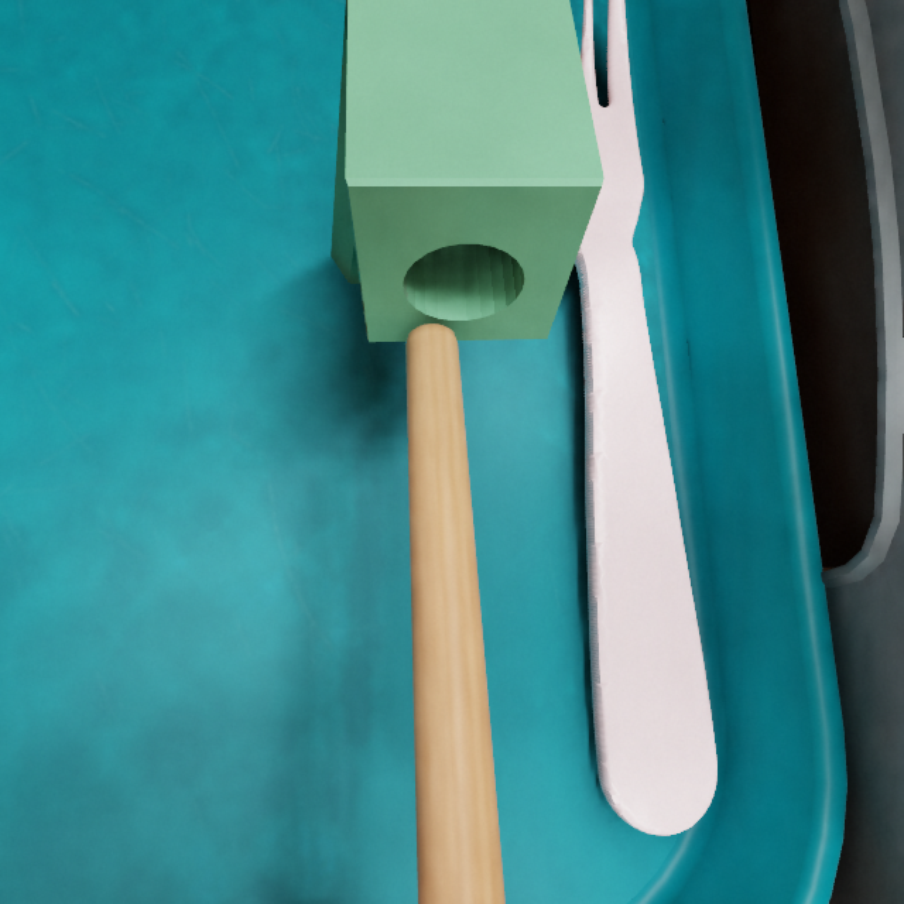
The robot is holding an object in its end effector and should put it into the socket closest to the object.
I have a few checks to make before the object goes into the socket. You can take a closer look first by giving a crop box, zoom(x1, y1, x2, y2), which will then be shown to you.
zoom(260, 130, 740, 610)
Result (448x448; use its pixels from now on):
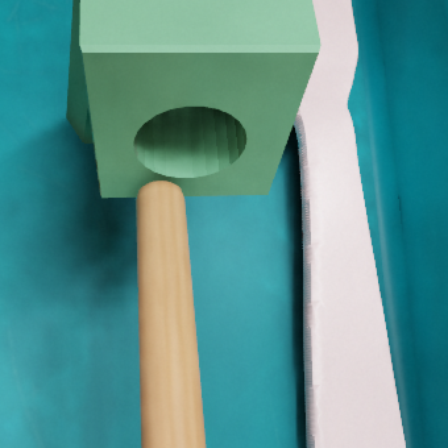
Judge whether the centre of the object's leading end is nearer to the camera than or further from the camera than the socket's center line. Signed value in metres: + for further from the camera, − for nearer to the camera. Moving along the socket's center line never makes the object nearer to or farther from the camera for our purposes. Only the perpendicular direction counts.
0.0055
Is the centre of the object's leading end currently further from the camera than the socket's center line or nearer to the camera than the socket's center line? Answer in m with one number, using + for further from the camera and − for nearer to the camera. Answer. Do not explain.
0.0055
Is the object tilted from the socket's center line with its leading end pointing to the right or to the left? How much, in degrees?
0°
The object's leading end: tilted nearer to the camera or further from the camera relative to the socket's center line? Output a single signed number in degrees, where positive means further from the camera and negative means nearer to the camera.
-1
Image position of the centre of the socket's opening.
(190, 145)
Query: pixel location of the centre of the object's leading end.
(159, 189)
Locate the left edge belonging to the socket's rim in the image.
(133, 148)
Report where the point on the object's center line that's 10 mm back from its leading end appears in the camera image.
(164, 277)
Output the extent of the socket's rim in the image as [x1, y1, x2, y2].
[133, 106, 247, 177]
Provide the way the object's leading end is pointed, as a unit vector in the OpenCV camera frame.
[-0.06, -0.93, 0.35]
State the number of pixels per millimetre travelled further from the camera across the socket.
6.5
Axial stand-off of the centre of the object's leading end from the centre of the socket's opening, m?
0.0012 m
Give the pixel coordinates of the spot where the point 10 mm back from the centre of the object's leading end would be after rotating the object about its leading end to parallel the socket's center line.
(163, 277)
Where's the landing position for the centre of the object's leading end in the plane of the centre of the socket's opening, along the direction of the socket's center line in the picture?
(159, 180)
